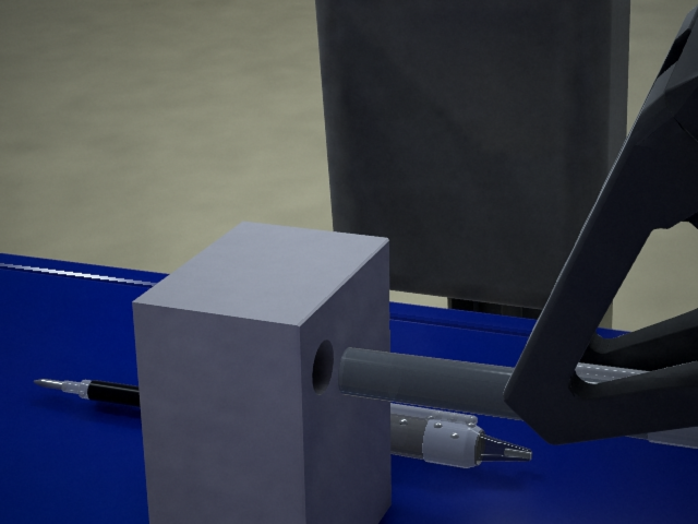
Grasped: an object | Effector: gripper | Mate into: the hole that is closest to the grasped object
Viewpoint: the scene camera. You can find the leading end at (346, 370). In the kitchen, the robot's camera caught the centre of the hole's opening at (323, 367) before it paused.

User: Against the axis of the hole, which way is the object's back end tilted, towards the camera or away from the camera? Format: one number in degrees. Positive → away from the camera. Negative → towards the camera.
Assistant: 0
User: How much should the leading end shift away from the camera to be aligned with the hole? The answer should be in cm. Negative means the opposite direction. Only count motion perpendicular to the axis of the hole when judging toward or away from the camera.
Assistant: -0.2
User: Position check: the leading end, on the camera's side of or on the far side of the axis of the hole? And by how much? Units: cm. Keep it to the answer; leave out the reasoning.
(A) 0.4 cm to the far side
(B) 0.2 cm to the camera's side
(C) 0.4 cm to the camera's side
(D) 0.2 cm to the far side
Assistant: D
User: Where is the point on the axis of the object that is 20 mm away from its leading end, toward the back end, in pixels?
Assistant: (437, 383)
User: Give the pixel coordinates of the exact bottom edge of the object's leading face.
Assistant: (343, 394)
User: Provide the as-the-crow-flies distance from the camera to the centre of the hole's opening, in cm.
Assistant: 29.5 cm
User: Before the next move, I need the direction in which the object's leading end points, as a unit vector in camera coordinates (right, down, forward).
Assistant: [-0.94, -0.10, 0.34]
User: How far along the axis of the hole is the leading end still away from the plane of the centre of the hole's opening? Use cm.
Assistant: 0.5 cm
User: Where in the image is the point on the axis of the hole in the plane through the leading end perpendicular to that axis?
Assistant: (343, 370)
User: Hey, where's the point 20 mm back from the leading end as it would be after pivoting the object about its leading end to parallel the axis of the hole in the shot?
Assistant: (437, 384)
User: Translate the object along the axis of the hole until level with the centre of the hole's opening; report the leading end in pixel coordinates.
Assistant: (325, 367)
